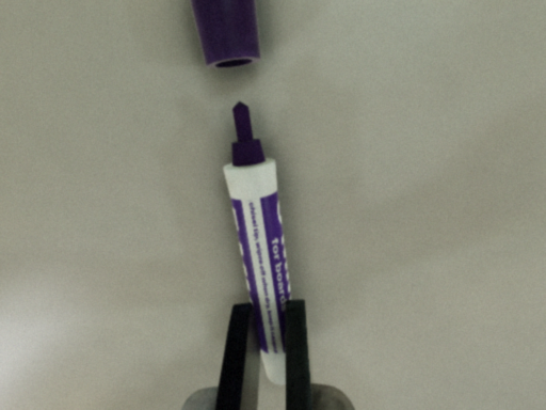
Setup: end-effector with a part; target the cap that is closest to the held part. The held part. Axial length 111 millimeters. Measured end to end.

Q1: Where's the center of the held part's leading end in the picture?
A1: [239, 100]

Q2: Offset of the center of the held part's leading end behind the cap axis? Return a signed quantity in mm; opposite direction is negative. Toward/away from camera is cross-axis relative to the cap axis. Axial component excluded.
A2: -2.4

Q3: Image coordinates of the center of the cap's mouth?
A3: [233, 63]

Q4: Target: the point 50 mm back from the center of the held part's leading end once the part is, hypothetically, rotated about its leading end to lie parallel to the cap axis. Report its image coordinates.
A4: [264, 245]

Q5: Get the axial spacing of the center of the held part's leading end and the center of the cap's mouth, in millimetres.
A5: 10.5 mm

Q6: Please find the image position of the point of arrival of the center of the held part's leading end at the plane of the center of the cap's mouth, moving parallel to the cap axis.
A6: [232, 62]

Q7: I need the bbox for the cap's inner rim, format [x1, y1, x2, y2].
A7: [215, 59, 252, 67]

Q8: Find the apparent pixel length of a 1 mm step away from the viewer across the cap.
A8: 0.6

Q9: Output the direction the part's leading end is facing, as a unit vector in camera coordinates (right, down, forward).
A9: [-0.13, -0.94, -0.32]

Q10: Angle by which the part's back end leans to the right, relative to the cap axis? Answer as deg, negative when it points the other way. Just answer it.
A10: -1
